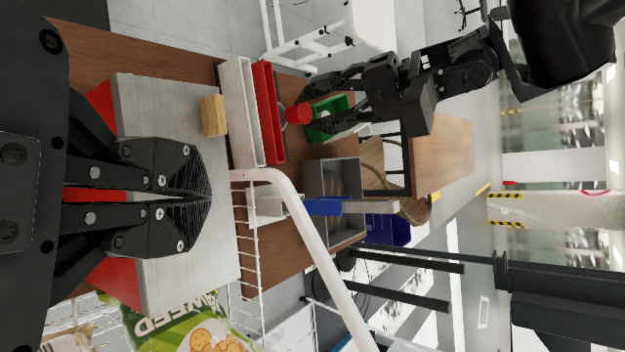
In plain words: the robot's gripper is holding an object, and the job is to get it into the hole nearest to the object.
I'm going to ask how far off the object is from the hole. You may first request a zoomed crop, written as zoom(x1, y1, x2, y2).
zoom(240, 70, 340, 170)
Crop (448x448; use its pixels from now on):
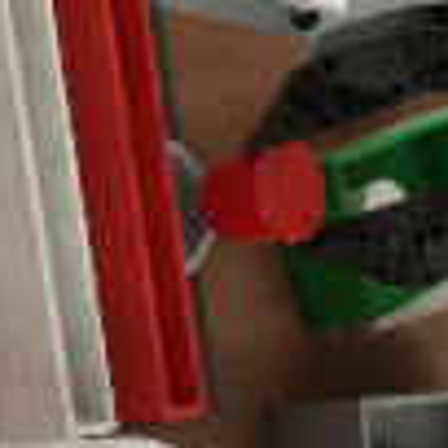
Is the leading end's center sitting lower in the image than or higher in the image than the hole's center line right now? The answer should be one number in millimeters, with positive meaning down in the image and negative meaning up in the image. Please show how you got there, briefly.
Leading end at (228, 202), hole at (168, 206)
Gap along the axis ≈ 30.8 mm
Pushed straight in, it lands at (173, 214)
Its miss has a component of 8.7 px down in the image
Scale that way ≈ 2.5 px/mm
Offset = 8.7 / 2.5 = 3.5 mm
=> +3.5
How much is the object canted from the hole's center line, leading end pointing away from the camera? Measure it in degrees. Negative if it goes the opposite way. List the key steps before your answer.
If it were straight, the object would be seen about 49° from end-on
It's seen about 48° from end-on
Its tail end leans 49 - 48 = 1° towards the camera, so its leading end points away from the camera
=> +1
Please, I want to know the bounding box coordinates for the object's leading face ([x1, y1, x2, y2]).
[199, 160, 255, 243]
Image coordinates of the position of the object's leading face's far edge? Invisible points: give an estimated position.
(254, 195)
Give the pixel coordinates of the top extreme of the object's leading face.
(219, 161)
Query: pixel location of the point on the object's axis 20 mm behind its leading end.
(265, 194)
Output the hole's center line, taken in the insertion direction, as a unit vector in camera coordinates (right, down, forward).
[-0.78, 0.04, 0.62]
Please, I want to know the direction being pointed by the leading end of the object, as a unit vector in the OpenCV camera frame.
[-0.77, 0.02, 0.64]
